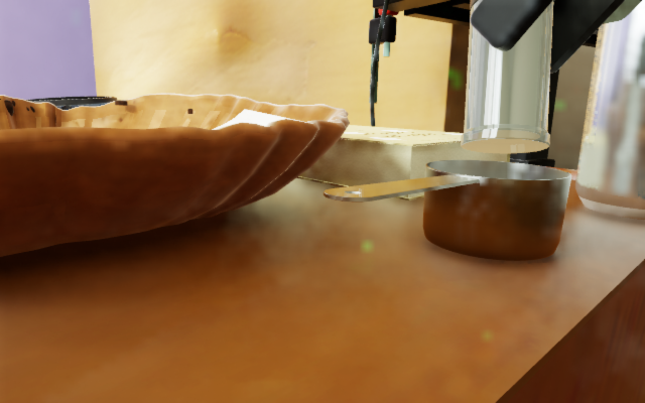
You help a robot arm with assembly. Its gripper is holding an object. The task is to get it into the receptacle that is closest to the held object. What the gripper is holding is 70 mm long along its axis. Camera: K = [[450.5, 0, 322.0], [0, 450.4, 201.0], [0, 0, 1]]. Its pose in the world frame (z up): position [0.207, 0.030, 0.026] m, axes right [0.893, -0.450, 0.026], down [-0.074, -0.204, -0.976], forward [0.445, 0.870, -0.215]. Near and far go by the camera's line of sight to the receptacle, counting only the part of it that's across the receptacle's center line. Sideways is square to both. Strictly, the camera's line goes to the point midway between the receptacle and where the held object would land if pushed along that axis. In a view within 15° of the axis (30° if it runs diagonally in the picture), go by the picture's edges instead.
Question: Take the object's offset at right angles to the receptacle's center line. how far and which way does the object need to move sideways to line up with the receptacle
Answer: 2 mm left
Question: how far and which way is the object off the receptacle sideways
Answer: 2 mm right
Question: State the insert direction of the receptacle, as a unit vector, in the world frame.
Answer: [0.00, 0.00, -1.00]
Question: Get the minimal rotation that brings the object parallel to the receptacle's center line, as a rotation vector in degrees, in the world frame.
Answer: [12, -9, 0]
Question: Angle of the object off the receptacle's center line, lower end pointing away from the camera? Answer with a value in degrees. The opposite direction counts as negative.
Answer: -15
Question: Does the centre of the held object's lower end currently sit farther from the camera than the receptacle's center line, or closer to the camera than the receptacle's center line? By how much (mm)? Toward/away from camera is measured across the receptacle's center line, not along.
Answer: Unclear from this view: somewhere between 1 mm closer and 13 mm farther. A closer look or another angle would help.
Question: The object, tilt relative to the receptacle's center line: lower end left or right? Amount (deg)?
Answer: 3° right
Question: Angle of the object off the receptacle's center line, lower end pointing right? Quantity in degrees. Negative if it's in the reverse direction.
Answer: 3
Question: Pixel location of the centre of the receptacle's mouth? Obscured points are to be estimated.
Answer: (494, 168)
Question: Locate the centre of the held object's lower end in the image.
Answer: (503, 146)
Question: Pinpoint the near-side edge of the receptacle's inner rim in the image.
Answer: (493, 178)
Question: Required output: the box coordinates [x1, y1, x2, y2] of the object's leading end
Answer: [460, 138, 549, 153]
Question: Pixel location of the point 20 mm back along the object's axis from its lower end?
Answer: (506, 97)
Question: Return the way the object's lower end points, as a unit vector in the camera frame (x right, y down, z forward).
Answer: [-0.07, 1.00, -0.05]
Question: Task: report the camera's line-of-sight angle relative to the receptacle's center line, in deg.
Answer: 83
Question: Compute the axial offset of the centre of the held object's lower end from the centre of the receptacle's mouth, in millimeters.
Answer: 9
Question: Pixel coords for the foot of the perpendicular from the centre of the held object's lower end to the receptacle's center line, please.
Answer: (497, 147)
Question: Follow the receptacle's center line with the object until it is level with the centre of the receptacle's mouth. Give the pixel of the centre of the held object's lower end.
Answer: (501, 168)
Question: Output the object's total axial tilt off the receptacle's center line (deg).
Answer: 15
